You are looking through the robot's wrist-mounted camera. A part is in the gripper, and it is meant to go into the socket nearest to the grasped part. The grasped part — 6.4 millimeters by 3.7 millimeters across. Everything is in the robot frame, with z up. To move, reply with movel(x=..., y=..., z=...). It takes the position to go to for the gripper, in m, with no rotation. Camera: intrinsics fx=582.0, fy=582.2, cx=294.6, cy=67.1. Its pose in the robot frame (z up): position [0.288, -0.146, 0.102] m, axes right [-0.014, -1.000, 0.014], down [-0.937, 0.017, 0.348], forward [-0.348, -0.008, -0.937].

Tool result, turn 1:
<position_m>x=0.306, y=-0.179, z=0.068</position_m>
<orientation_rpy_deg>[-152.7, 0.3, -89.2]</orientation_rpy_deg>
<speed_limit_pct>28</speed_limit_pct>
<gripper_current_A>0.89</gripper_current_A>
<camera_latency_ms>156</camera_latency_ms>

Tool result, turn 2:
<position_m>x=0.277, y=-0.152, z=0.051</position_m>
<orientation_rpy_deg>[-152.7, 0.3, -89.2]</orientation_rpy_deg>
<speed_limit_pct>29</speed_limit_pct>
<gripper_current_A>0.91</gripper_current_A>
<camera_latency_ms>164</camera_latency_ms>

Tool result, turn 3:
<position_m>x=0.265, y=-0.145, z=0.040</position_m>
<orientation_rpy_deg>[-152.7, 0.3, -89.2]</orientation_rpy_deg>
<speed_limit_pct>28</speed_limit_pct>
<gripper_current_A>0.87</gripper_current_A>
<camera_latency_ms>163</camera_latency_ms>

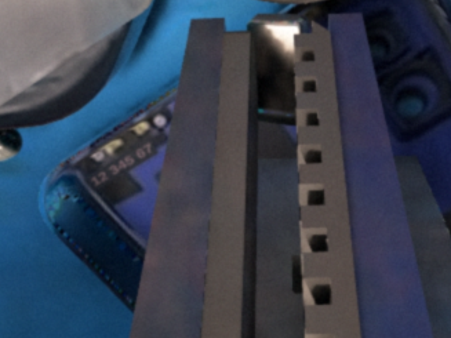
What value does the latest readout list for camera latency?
163 ms

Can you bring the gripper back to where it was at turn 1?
movel(x=0.306, y=-0.179, z=0.068)

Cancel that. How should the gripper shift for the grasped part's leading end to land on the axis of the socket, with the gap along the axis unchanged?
movel(x=0.265, y=-0.151, z=0.038)
